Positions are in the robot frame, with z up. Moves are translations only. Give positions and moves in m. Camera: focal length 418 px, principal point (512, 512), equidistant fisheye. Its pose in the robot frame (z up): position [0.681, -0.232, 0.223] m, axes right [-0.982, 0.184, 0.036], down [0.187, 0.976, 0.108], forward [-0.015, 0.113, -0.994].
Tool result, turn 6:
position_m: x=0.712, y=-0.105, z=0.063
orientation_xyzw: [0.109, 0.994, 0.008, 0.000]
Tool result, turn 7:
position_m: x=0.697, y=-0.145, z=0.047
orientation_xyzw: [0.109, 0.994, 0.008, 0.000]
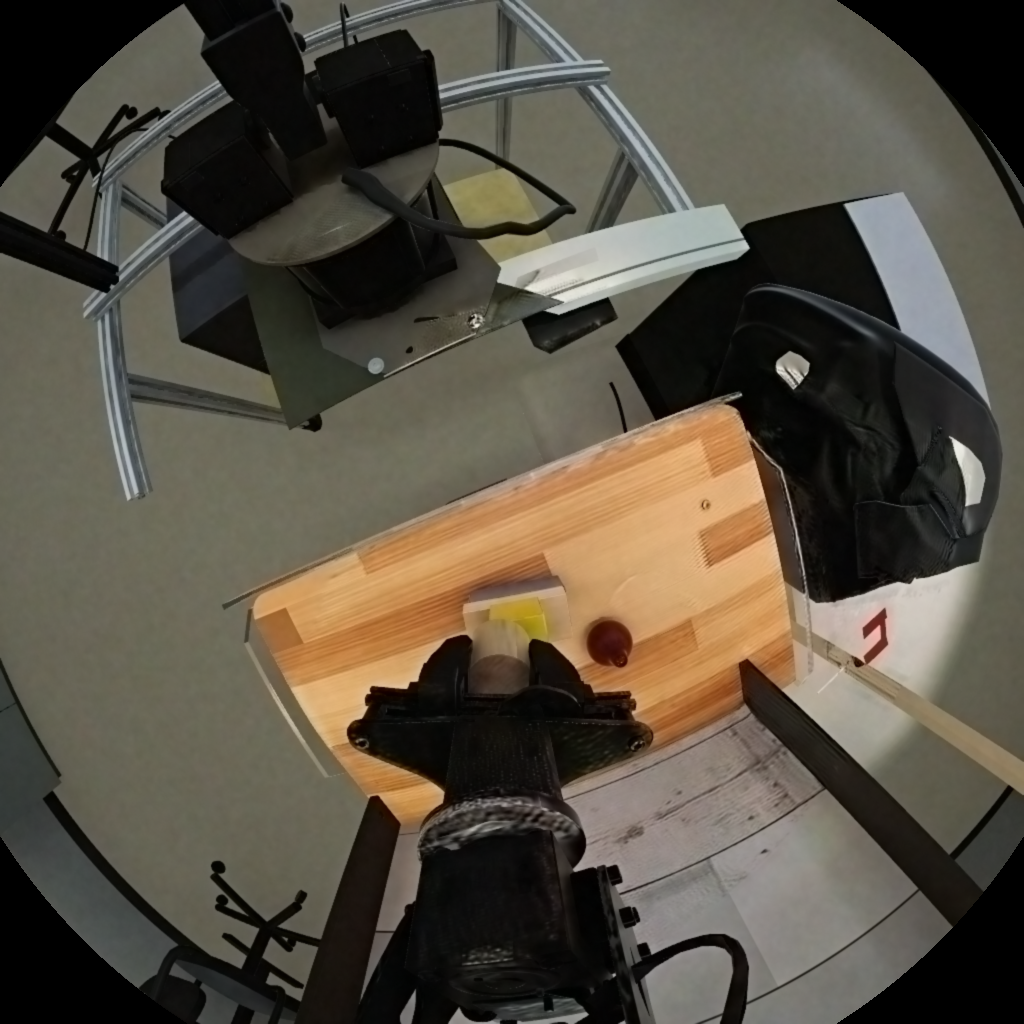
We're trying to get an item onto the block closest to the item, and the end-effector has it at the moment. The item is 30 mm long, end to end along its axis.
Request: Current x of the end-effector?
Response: 0.697 m
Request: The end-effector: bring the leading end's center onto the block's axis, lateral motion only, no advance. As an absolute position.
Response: x=0.687, y=-0.140, z=0.047
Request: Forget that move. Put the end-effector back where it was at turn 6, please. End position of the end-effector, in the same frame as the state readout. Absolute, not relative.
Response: x=0.712, y=-0.105, z=0.063
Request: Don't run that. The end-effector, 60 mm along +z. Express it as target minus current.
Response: x=0.000, y=0.000, z=0.060
